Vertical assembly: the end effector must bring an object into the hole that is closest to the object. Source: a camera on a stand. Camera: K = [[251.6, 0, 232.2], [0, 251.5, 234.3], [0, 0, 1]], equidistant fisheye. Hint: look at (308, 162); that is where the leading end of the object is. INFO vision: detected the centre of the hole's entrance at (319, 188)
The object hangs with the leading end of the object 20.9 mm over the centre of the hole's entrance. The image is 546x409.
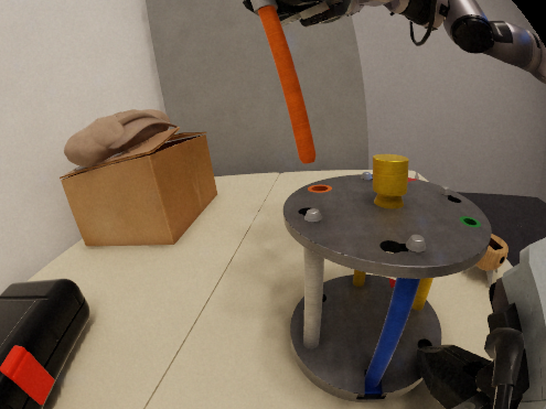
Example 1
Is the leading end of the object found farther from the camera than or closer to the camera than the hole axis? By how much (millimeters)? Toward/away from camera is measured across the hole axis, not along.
Hard to tell from this view: somewhere between 8 mm closer and 3 mm farther. I'd look again from closer, or from another side.
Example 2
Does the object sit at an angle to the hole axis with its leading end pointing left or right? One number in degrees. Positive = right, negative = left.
6
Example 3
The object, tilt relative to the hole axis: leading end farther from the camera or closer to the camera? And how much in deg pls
2° closer
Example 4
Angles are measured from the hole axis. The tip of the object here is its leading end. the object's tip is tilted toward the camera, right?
yes
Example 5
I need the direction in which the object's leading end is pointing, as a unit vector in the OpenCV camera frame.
[0.26, 0.89, 0.38]
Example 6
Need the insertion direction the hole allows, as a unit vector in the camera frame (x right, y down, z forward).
[0.17, 0.88, 0.44]
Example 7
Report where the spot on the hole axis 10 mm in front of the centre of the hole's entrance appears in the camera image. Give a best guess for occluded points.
(319, 175)
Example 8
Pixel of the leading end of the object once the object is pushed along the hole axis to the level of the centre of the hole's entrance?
(310, 191)
